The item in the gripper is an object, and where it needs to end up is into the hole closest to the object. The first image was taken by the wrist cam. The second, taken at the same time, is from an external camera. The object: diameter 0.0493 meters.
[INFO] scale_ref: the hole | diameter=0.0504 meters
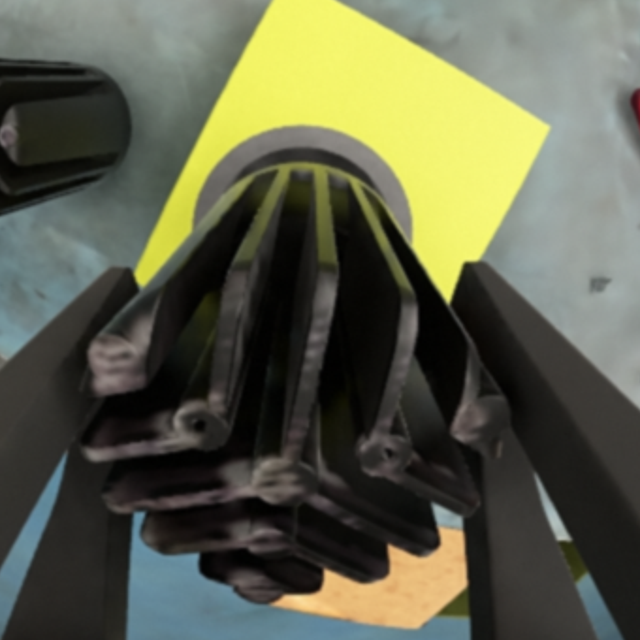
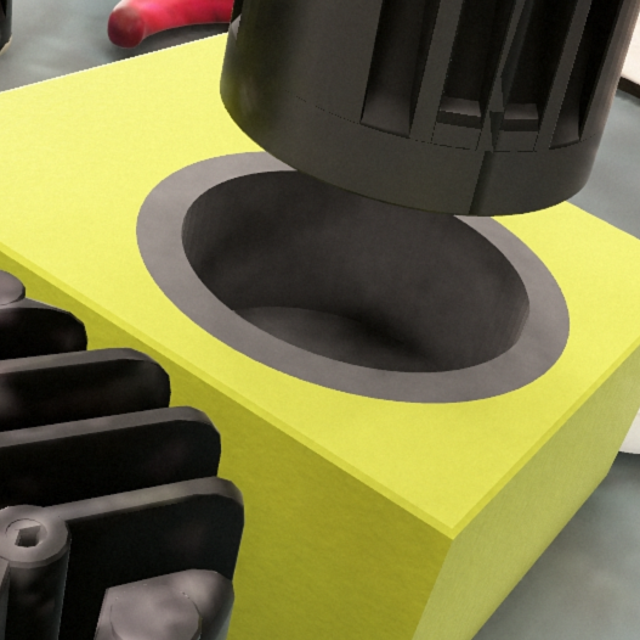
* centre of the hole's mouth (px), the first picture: (302, 236)
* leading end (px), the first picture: (300, 266)
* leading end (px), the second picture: (408, 119)
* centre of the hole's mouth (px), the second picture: (360, 261)
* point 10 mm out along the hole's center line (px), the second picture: (378, 200)
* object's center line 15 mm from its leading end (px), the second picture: (435, 7)
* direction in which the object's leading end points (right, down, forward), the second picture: [-0.22, 0.78, 0.59]
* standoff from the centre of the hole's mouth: 2.24 cm
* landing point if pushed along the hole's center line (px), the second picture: (366, 263)
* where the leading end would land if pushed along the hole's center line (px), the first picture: (302, 240)
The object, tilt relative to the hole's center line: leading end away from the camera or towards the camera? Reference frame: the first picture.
away
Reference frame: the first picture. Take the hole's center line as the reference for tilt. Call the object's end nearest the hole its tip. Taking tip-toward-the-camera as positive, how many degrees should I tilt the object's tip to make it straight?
2.9 degrees
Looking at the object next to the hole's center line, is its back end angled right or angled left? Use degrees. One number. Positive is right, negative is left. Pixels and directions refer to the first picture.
-0.5
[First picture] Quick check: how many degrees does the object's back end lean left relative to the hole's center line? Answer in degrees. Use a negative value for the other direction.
0.5
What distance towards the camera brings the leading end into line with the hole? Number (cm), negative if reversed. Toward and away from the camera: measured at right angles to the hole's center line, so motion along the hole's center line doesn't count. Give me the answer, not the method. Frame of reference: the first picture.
0.09
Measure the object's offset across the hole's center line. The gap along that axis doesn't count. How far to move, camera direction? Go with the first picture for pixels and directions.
0.9 mm toward the camera.
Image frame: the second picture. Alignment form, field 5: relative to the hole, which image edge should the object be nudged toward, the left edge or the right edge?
Left edge
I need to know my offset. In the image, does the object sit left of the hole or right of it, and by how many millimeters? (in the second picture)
Right of it, 0.9 mm
